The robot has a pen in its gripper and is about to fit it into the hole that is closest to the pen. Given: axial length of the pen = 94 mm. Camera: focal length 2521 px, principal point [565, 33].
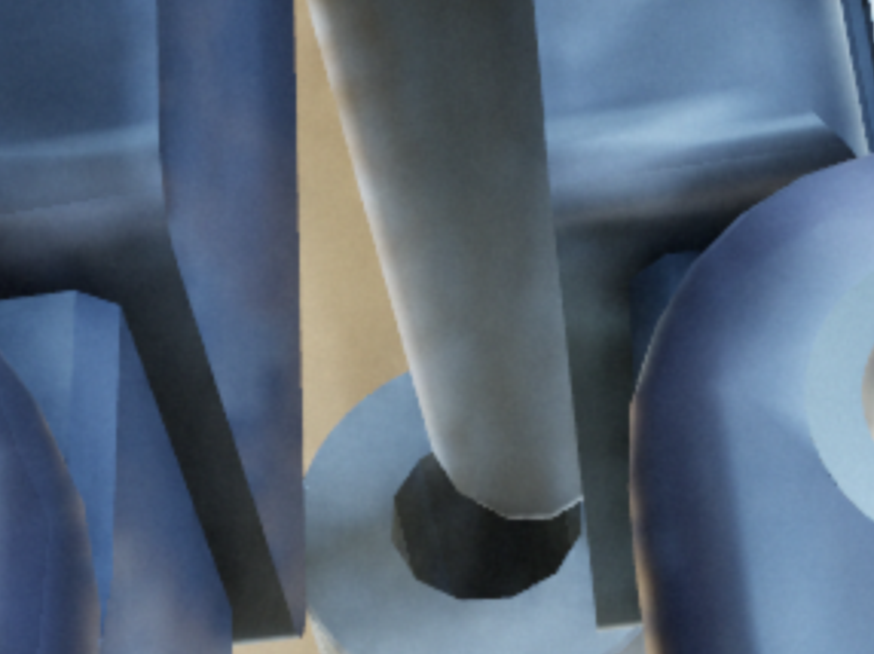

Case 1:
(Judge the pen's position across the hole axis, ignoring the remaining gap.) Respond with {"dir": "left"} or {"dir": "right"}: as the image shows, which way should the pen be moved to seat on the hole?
{"dir": "left"}

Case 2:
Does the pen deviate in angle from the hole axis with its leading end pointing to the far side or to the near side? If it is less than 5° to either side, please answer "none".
far side

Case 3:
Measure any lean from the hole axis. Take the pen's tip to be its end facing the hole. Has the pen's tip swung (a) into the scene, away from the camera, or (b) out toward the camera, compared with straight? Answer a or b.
a
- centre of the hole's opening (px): [486, 514]
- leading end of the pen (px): [529, 449]
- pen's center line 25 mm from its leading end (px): [498, 278]
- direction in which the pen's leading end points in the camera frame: [0.05, 0.49, 0.87]
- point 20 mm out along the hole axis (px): [449, 334]

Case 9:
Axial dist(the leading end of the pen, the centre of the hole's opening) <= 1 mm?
no
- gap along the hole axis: 7.7 mm
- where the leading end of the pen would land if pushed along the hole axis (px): [541, 514]
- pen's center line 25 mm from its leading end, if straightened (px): [485, 197]
